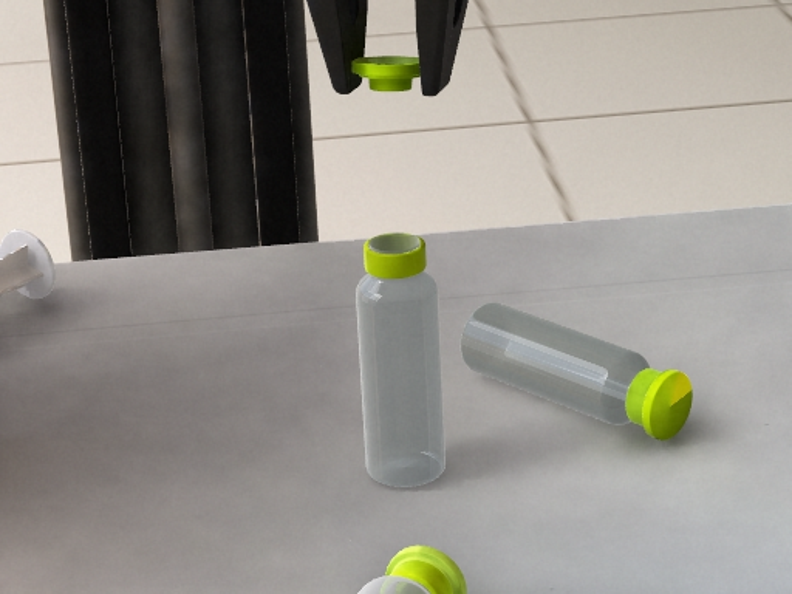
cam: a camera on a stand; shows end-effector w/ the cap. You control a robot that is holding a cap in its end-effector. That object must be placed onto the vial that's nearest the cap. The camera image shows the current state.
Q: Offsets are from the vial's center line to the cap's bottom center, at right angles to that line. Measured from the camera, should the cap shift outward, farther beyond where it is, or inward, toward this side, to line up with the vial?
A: Inward
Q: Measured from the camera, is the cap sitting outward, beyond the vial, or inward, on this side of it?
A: Outward
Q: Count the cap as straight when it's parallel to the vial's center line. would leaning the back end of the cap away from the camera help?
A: no
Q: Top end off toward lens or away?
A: away
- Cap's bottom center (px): [390, 89]
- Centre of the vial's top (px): [394, 243]
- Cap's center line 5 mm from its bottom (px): [390, 66]
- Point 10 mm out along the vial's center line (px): [392, 202]
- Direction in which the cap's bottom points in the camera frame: [0.00, 0.98, 0.21]
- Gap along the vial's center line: 35.9 mm
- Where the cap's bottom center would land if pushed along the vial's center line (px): [397, 239]
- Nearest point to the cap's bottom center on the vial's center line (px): [387, 93]
